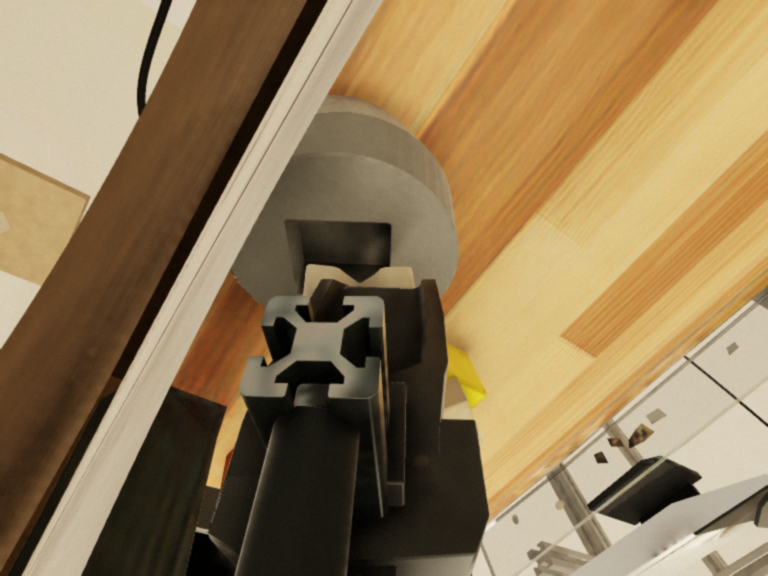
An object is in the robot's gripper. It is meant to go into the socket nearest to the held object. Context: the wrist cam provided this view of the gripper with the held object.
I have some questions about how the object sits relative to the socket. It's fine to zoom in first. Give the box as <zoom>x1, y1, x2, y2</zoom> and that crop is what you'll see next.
<zoom>220, 110, 520, 410</zoom>
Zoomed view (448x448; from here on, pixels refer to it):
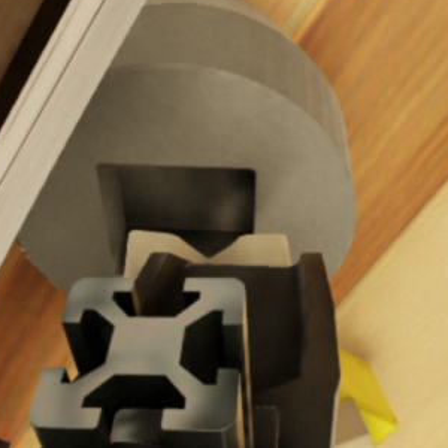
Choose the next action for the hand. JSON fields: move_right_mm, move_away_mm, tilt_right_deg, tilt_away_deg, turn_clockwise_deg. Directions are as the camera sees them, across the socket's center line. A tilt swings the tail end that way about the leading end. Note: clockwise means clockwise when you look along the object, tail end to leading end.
{"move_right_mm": -5.9, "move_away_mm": 3.4, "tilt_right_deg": -5, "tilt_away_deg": 4, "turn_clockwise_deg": -3}
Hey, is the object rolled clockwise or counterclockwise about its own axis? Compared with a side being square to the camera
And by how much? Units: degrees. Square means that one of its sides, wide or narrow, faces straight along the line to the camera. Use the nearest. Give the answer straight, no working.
Clockwise, 4°
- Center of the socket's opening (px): (180, 226)
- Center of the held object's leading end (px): (206, 287)
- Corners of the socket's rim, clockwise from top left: (95, 162), (258, 168), (252, 279), (114, 274)
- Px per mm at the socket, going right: 5.3
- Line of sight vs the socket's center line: 42°
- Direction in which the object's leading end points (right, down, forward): [-0.06, -0.67, 0.74]
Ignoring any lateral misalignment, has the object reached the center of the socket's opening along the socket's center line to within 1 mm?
No
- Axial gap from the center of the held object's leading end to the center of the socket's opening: 18 mm
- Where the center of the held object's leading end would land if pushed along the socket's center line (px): (213, 216)
